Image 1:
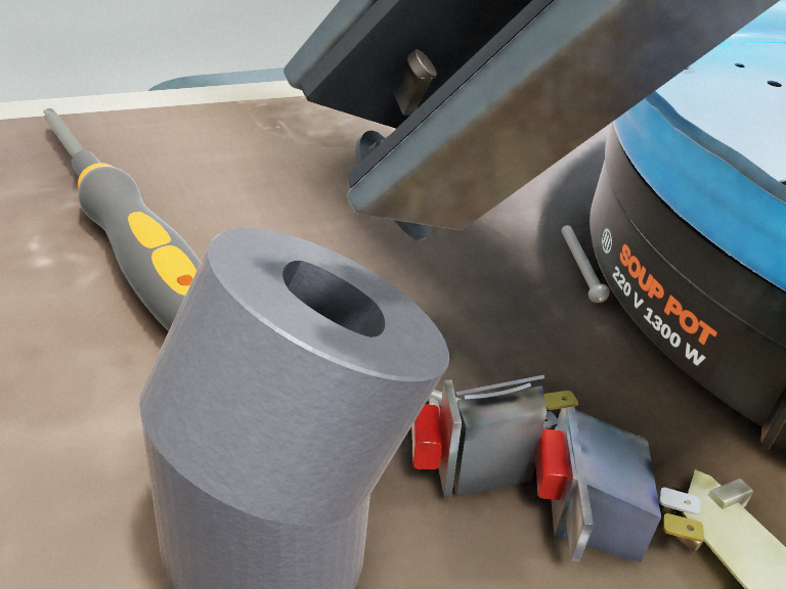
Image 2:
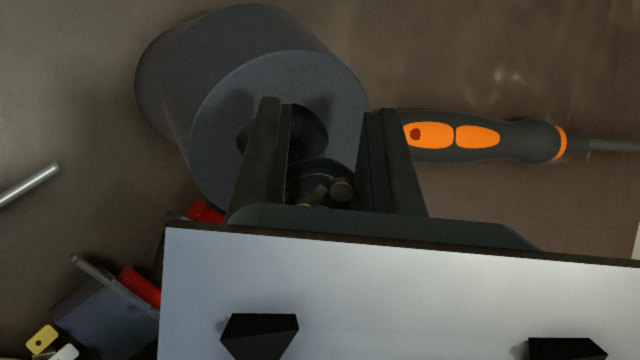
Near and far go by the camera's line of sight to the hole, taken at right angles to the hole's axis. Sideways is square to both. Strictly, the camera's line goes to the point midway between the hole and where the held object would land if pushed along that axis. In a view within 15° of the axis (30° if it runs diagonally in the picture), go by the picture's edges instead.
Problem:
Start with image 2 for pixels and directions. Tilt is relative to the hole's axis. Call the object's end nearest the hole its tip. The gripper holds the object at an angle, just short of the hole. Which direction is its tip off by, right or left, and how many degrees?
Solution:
Right, 23 degrees

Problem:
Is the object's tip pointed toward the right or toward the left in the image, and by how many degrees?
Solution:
Toward the right, 23°

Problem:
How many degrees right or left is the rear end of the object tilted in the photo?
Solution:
23° left.
